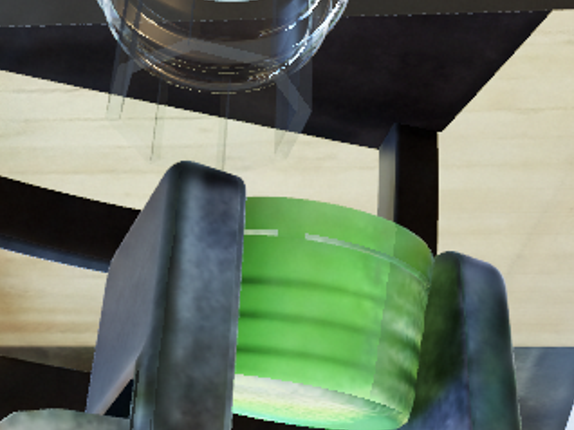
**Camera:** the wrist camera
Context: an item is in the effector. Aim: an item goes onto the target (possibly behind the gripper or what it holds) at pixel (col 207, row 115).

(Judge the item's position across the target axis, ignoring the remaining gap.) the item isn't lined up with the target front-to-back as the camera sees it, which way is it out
back, away from the camera
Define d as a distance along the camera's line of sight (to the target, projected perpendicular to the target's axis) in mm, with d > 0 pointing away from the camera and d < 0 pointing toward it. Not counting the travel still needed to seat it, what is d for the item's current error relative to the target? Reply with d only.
9.9
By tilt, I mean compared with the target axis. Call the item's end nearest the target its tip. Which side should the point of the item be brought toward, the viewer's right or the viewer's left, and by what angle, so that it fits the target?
The viewer's left, 7°
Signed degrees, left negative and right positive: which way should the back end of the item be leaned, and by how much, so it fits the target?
+7°
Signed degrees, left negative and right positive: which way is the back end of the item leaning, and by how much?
-7°
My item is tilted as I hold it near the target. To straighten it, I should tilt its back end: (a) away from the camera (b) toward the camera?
b
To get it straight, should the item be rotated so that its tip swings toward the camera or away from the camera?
Away from the camera
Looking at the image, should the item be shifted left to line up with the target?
Yes
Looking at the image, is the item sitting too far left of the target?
No
